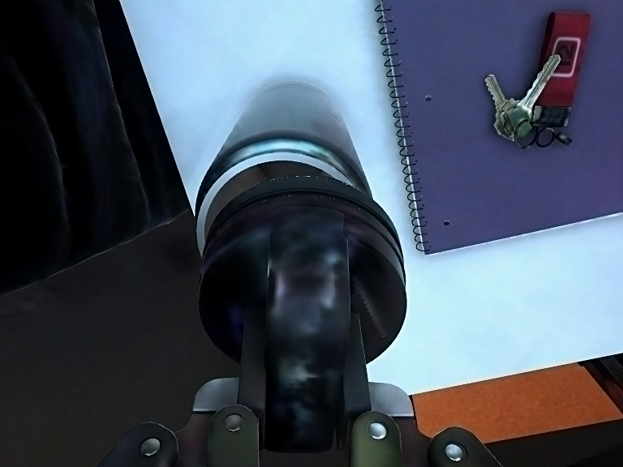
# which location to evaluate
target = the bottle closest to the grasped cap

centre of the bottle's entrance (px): [283, 237]
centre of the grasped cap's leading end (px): [303, 248]
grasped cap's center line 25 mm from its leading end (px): [302, 289]
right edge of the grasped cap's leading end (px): [387, 251]
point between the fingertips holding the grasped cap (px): [301, 331]
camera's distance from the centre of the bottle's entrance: 22.9 cm
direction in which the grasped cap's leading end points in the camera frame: [-0.01, -0.59, 0.81]
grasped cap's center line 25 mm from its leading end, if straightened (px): [303, 276]
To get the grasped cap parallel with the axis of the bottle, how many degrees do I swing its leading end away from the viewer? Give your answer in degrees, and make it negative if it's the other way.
13
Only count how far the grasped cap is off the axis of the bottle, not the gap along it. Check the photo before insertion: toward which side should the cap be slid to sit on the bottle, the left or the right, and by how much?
The left, 8.4 mm
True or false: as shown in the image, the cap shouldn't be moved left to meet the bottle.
False
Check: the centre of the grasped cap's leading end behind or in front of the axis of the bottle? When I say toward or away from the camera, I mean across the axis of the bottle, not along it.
in front
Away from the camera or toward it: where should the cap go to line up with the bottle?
Away from it
